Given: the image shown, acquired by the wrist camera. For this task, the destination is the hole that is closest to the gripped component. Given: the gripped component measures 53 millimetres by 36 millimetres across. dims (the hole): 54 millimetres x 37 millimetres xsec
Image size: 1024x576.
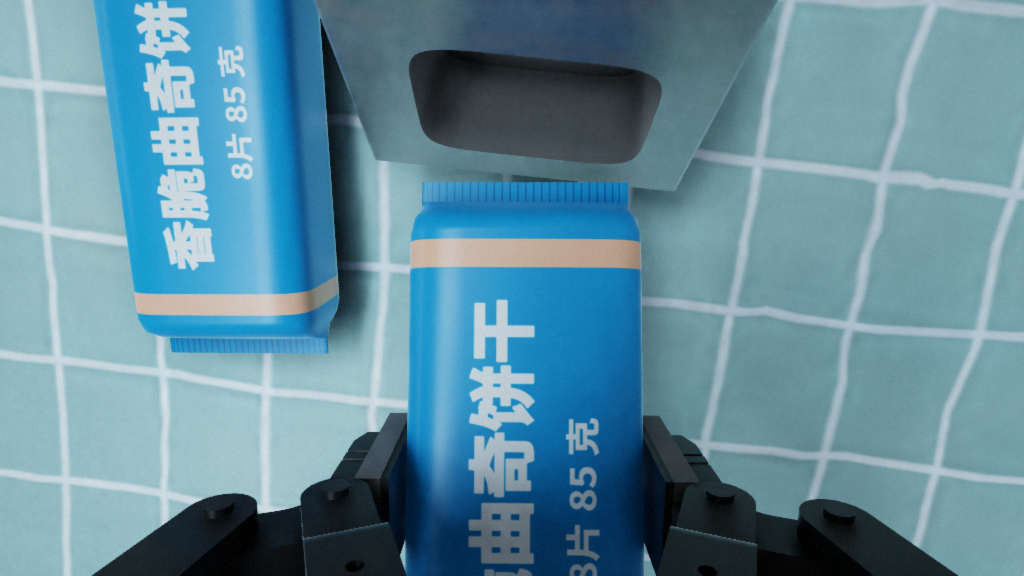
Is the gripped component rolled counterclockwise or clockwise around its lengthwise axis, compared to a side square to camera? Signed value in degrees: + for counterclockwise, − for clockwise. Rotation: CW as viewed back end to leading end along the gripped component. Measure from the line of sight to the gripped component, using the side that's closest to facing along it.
-1
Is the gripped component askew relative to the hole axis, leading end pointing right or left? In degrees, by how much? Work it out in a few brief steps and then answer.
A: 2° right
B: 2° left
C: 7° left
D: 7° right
Leading end at [525, 182]
50 mm back along its center line: [524, 386]
If it were straight, that would be at [500, 382]
The difference has a component of 25.2 px right
At about 4.33 px/mm, that's 25.2 / 4.33 = 5.8 mm
Its back end leans asin(5.8 / 50) = 7° that way, so its leading end points left
Answer: C
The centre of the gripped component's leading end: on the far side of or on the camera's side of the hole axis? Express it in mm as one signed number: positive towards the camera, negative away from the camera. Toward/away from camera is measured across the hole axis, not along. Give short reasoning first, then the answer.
Leading end at [525, 182], hole at [532, 113]
Gap along the axis ≈ 8.9 mm
Pushed straight in, it lands at [528, 151]
Its miss has a component of 37.8 px away from the camera
Scale that way ≈ 2.38 px/mm
Offset = 37.8 / 2.38 = 15.9 mm
Answer: -15.9
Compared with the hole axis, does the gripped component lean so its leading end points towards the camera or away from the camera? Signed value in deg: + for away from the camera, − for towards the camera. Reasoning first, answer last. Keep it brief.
If it were straight, the gripped component would be seen about 61° from end-on
It's seen about 76° from end-on
Its back end leans 76 - 61 = 15° away from the camera, so its leading end points towards the camera
Answer: -15
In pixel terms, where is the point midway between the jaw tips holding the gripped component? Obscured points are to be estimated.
[523, 456]
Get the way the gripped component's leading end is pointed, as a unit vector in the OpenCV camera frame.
[0.01, -1.00, 0.07]
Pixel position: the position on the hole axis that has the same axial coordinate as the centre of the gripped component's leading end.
[528, 147]
